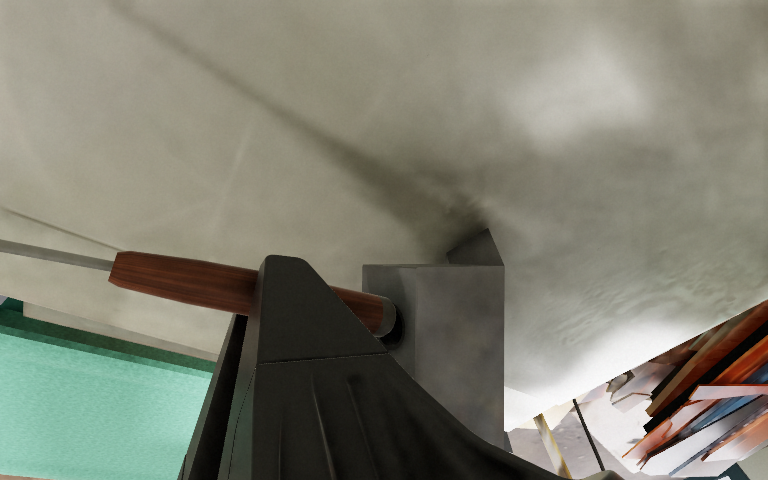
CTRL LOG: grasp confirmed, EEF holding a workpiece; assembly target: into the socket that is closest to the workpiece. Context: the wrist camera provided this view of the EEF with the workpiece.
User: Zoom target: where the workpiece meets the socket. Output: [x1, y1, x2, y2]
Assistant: [340, 250, 460, 370]
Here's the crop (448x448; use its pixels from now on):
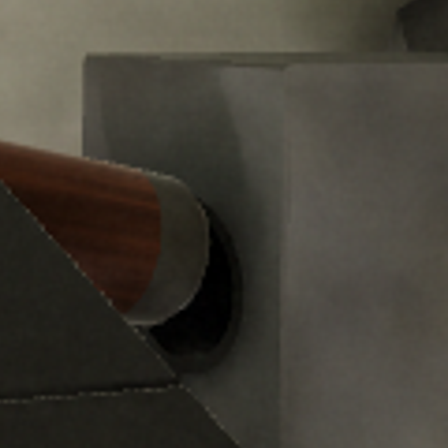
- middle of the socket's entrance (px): [181, 282]
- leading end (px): [174, 253]
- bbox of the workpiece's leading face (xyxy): [132, 184, 218, 324]
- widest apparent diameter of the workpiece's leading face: 141 px
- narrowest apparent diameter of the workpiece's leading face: 84 px
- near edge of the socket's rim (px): [231, 276]
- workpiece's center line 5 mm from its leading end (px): [125, 244]
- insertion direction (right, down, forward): [0.76, 0.04, 0.65]
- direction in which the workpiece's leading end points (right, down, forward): [0.78, 0.26, 0.56]
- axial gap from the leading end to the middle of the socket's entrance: 4 mm
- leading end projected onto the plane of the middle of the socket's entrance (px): [211, 248]
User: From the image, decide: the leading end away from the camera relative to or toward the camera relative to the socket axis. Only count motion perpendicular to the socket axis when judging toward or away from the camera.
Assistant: toward
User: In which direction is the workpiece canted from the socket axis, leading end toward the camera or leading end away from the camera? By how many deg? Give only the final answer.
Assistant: toward, 1°
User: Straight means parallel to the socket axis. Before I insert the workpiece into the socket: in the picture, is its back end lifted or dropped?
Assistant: Lifted
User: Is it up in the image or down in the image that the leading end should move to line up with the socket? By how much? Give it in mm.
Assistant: down, 2 mm
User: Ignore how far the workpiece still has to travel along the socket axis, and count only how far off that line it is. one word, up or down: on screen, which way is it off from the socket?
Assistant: up
